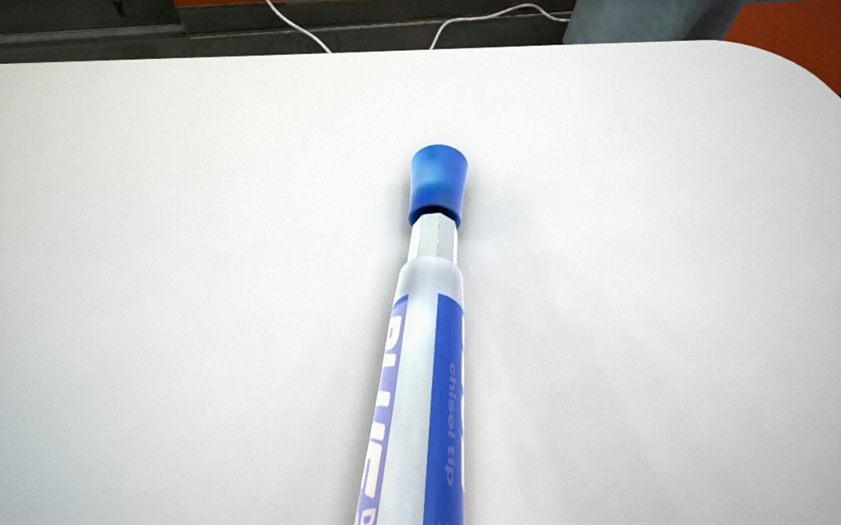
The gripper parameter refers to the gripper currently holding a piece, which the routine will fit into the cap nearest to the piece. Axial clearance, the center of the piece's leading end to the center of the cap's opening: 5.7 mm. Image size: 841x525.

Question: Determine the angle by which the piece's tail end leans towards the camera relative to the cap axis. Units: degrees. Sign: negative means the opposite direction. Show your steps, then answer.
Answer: If it were straight, the piece would be seen about 52° from end-on
It's seen about 40° from end-on
Its tail end leans 52 - 40 = 12° nearer to the camera, so its leading end points further from the camera
So: 12
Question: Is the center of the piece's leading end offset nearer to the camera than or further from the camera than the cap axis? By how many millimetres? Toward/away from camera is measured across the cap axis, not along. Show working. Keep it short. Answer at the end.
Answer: Leading end at (435, 230), cap at (434, 221)
Gap along the axis ≈ 5.7 mm
Pushed straight in, it lands at (436, 215)
Its miss has a component of 6.0 px nearer to the camera
Scale that way ≈ 2.15 px/mm
Offset = 6.0 / 2.15 = 2.8 mm
So: nearer, 2.8 mm
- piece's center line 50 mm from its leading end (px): (420, 392)
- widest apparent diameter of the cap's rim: 47 px
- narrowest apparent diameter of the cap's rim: 30 px
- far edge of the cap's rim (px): (433, 235)
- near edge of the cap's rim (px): (435, 205)
